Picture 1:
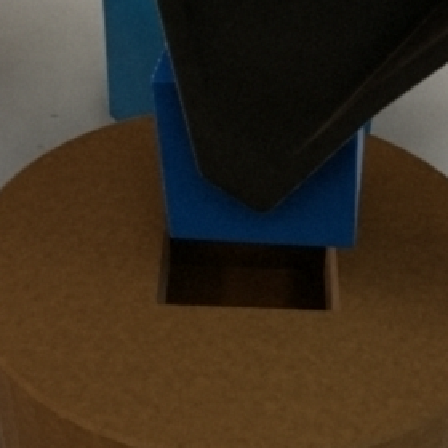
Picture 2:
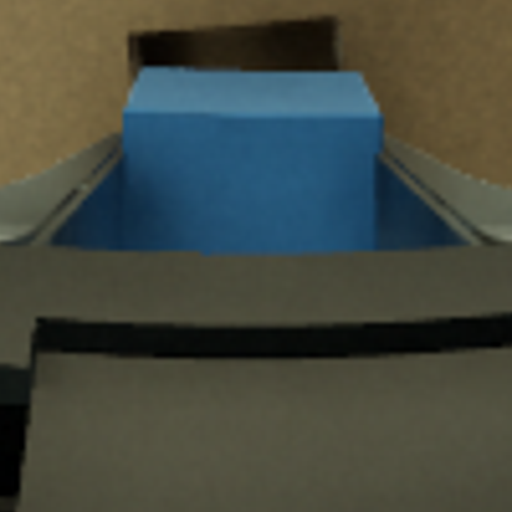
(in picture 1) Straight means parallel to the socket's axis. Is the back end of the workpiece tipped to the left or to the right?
left
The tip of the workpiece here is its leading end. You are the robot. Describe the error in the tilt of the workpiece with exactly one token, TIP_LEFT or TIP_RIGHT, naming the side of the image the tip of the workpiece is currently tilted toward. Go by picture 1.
TIP_RIGHT
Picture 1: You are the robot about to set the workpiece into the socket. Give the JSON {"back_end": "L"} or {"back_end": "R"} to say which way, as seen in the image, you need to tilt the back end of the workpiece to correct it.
{"back_end": "R"}
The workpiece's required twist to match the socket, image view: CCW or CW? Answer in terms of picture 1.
CCW
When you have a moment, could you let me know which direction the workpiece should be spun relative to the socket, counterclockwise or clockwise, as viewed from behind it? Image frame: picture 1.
Counterclockwise
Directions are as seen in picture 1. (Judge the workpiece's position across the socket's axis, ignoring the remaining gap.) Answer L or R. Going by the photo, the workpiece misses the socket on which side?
R
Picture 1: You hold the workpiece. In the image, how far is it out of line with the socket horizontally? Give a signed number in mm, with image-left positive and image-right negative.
-3.2 mm
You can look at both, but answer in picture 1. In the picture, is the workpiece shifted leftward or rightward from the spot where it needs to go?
It's shifted rightward.
